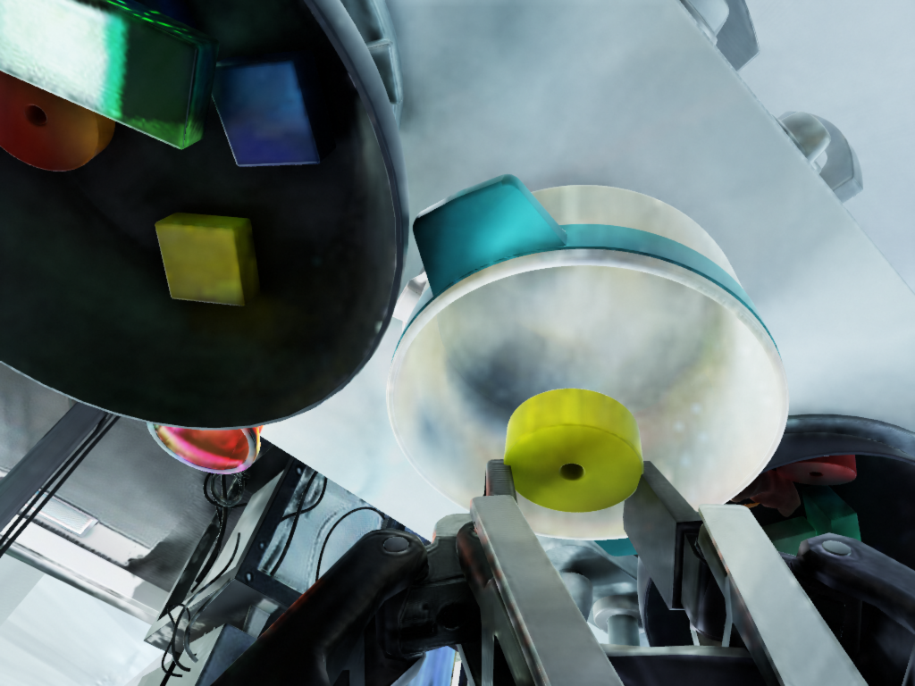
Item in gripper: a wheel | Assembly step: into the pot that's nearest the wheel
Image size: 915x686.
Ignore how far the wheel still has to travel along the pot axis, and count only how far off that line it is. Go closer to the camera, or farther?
Farther.

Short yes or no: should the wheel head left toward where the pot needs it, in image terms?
No

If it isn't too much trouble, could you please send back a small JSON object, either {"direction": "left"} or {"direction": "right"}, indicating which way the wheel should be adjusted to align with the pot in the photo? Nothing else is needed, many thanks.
{"direction": "right"}

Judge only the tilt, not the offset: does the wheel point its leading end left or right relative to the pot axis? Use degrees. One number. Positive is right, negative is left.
0

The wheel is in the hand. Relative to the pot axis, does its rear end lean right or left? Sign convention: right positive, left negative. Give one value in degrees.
0

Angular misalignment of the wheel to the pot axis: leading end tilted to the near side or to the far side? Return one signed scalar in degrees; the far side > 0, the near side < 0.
-1

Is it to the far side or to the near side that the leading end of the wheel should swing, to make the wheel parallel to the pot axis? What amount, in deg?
1° to the far side
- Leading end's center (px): (571, 434)
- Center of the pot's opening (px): (574, 427)
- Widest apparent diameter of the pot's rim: 386 px
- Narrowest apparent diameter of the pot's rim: 270 px
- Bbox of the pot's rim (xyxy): [393, 267, 779, 537]
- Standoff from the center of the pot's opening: 15.5 mm
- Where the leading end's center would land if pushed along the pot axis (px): (571, 397)
